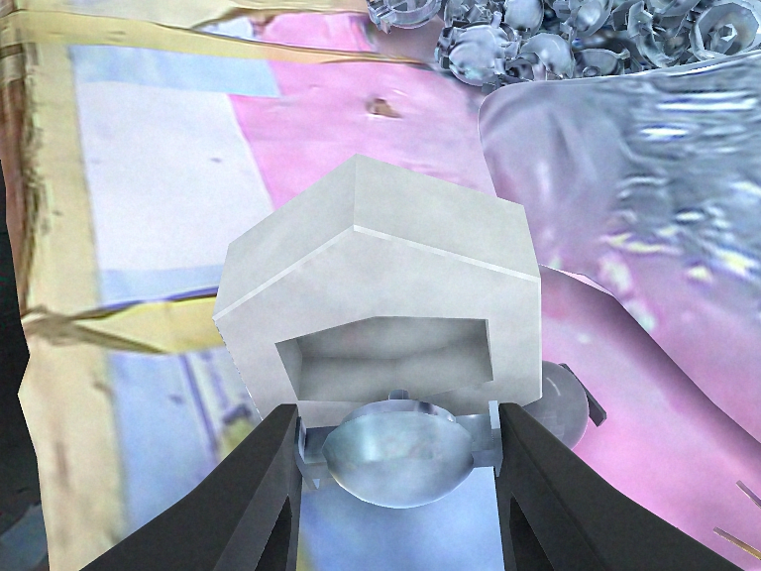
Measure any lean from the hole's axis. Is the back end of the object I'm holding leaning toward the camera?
No.
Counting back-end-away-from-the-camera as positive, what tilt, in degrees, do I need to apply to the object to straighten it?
-3 degrees
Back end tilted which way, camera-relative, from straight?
Away from the camera.
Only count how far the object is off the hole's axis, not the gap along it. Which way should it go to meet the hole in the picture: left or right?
Left
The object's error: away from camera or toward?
Away from the camera.
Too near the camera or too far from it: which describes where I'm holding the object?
Too far from it.
